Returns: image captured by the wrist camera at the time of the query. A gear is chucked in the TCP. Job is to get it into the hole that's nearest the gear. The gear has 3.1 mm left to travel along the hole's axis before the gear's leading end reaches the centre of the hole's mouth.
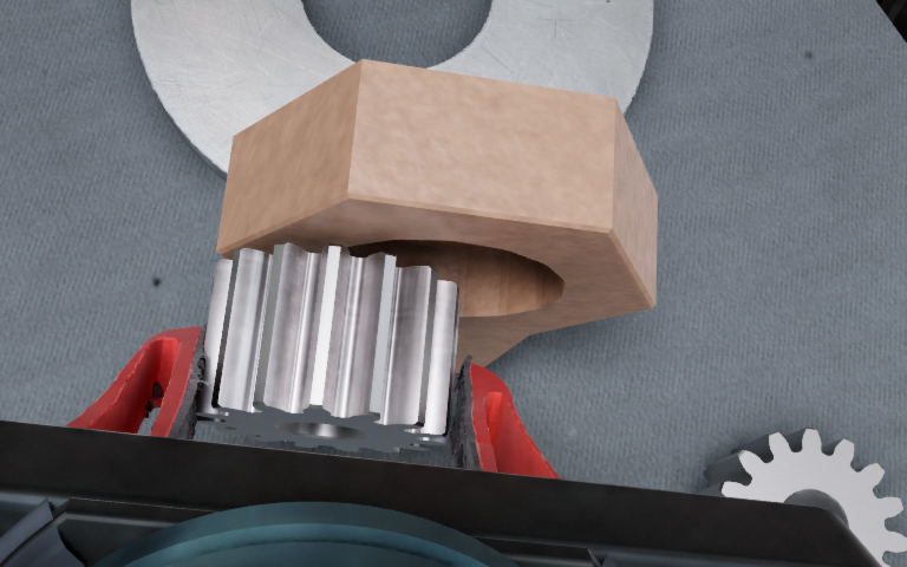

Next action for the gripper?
Shift the gear 17.9 mm right and 3.0 mm farther from the camera. Then push it straight in.
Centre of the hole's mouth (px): (442, 282)
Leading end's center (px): (339, 284)
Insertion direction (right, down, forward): [0.07, -0.95, 0.30]
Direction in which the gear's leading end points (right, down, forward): [0.08, -0.95, 0.30]
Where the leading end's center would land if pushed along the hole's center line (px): (341, 267)
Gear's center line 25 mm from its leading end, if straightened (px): (323, 427)
